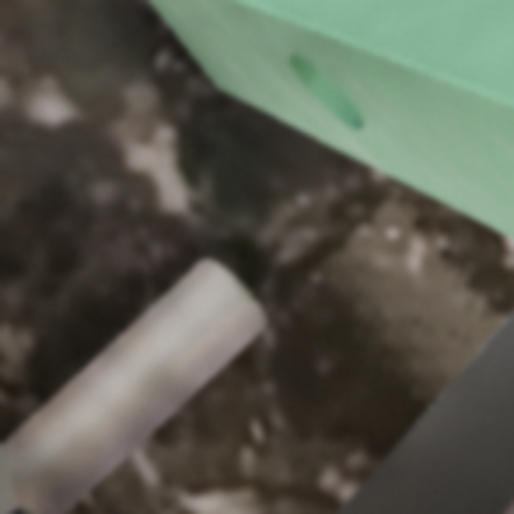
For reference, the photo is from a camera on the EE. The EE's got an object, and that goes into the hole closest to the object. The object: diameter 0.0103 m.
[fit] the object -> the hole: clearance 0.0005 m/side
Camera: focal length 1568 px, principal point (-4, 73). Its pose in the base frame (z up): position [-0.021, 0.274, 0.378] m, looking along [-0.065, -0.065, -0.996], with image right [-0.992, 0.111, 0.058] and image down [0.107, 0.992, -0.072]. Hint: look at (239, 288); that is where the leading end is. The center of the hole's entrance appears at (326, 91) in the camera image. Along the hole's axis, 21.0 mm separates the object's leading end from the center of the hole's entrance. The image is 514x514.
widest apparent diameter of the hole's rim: 103 px
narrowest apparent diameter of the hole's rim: 24 px
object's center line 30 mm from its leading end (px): (44, 468)
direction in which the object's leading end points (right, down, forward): [0.75, -0.66, 0.12]
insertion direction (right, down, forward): [0.73, -0.68, 0.09]
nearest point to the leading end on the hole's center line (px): (189, 222)
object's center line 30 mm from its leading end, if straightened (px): (48, 472)
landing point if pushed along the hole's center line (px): (370, 162)
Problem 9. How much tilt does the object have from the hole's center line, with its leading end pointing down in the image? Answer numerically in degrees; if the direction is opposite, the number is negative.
1
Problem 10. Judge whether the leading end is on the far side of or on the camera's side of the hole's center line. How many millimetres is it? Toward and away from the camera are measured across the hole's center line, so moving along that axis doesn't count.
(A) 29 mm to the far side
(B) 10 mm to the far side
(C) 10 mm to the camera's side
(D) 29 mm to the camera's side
B
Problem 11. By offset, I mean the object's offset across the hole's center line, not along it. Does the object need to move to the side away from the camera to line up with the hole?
No
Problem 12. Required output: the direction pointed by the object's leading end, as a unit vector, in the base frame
[-0.82, -0.58, -0.03]
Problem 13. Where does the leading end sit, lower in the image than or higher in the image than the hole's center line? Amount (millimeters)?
lower, 9 mm
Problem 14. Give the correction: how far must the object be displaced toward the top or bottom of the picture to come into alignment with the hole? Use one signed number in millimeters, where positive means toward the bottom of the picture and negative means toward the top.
-9 mm
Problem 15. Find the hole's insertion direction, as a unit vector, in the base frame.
[-0.80, -0.60, 0.00]
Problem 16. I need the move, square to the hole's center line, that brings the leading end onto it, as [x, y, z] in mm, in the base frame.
[6.3, -8.4, 7.9]
